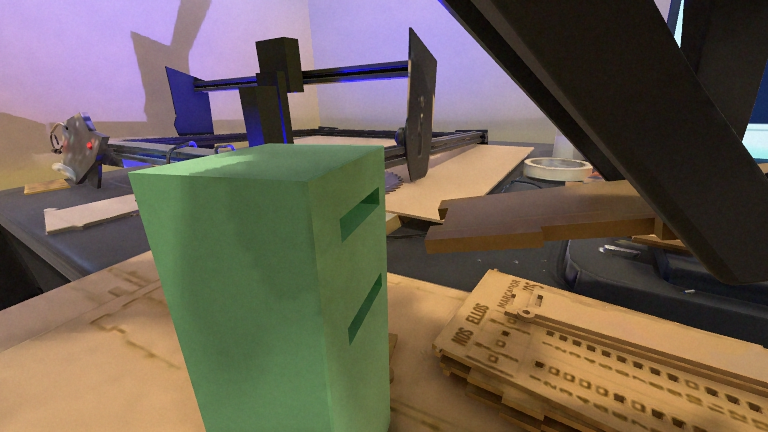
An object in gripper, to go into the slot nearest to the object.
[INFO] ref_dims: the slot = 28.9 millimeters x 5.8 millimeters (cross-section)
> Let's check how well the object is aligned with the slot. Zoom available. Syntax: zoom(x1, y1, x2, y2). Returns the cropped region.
zoom(280, 22, 690, 432)
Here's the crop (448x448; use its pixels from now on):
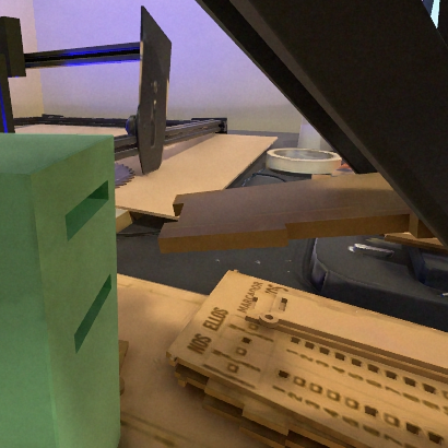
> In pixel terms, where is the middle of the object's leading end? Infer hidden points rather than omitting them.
[169, 219]
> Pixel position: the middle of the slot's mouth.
[90, 206]
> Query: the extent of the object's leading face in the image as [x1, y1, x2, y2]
[156, 197, 178, 250]
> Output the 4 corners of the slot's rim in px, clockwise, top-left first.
[64, 215], [108, 179], [108, 199], [66, 242]
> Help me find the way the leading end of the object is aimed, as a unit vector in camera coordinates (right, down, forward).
[-0.93, 0.10, 0.34]
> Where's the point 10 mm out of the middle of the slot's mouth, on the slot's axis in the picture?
[131, 209]
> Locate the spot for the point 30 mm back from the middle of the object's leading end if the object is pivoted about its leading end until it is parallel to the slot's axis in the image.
[335, 232]
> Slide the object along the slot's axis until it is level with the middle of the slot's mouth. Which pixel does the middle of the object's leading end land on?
[81, 212]
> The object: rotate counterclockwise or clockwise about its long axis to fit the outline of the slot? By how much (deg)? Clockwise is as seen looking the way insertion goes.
0°
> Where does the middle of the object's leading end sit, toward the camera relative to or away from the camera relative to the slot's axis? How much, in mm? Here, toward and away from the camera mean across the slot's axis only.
toward, 5.7 mm
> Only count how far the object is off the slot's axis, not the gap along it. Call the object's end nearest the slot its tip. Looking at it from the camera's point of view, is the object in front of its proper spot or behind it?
front
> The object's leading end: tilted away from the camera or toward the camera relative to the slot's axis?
away
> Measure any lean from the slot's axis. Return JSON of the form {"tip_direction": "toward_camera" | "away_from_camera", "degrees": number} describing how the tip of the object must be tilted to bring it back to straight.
{"tip_direction": "toward_camera", "degrees": 5}
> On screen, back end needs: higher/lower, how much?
Lower, 10°
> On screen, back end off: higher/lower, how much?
Higher, 10°
